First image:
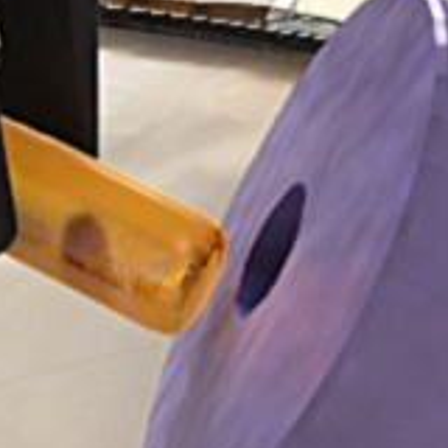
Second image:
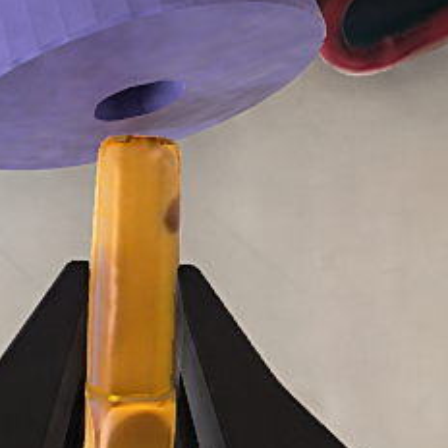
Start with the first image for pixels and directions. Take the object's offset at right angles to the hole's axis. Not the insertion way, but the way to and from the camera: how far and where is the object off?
6 mm too far from the camera
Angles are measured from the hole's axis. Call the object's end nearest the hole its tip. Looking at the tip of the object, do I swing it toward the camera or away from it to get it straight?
Away
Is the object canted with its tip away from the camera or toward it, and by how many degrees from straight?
Tip toward the camera, 23°
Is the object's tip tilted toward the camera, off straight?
Yes.
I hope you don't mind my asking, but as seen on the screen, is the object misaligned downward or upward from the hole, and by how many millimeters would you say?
Downward, 6 mm
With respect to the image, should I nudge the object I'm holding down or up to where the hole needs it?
up
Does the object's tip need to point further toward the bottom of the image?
No
